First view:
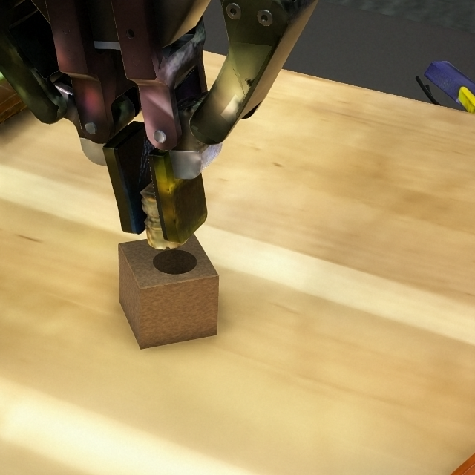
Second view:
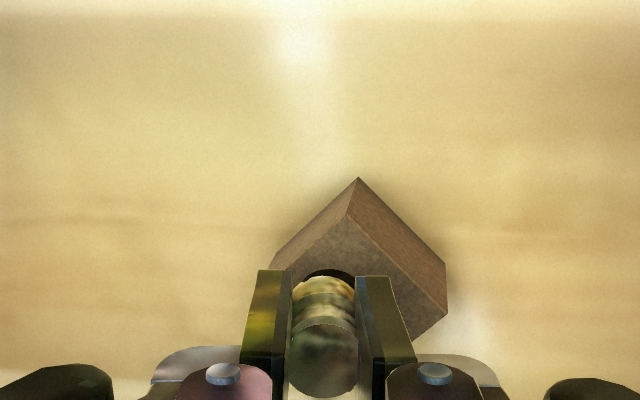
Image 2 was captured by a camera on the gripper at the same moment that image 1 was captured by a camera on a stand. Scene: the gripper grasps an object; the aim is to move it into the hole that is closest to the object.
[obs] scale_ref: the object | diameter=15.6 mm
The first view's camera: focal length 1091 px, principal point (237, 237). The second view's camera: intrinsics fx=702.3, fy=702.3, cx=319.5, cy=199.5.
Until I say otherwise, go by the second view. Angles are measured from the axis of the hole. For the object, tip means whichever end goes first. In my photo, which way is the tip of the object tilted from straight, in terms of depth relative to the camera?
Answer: Away from the camera
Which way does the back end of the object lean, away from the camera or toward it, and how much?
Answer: Toward the camera, 4.2 degrees.
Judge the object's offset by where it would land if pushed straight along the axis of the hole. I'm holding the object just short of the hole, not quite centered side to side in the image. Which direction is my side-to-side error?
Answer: Leftward.
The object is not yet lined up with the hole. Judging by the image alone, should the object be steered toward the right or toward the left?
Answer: Toward the right
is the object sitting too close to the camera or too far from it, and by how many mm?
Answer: too close to the camera, 4.9 mm
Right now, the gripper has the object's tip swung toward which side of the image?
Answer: Left
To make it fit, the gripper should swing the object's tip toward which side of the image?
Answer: Right
